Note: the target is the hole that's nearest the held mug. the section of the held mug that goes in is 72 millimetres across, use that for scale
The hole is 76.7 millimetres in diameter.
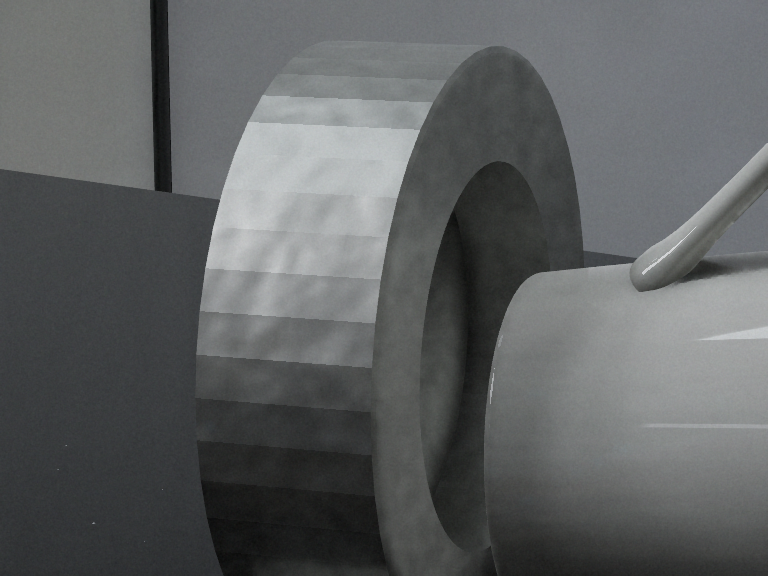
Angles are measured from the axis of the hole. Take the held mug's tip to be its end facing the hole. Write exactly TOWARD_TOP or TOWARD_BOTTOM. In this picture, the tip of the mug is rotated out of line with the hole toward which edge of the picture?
TOWARD_BOTTOM

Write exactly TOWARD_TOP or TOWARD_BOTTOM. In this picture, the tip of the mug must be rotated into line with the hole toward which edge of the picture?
TOWARD_TOP

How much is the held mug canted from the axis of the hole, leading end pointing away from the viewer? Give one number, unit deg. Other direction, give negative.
-1.1

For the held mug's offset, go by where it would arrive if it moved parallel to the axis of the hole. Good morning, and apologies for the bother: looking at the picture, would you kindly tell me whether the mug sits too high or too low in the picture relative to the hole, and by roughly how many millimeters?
Too low, by 17.5 mm

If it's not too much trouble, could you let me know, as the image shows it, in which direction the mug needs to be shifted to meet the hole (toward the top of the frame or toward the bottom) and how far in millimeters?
Toward the top of the frame, 17.5 mm

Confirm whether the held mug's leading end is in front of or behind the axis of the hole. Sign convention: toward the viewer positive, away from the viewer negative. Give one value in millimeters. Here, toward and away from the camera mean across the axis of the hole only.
6.1

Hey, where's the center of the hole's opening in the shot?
(489, 356)

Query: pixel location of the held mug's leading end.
(538, 451)

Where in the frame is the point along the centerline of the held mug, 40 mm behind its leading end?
(741, 453)

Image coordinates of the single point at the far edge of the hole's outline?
(551, 364)

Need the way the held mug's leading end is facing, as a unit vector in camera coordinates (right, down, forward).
[-0.94, 0.01, 0.34]

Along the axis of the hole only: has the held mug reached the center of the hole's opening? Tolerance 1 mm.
No

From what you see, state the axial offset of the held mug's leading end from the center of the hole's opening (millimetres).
13.4 mm

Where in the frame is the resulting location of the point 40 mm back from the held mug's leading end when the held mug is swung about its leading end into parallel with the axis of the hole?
(740, 468)

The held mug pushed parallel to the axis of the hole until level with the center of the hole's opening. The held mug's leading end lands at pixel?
(472, 445)
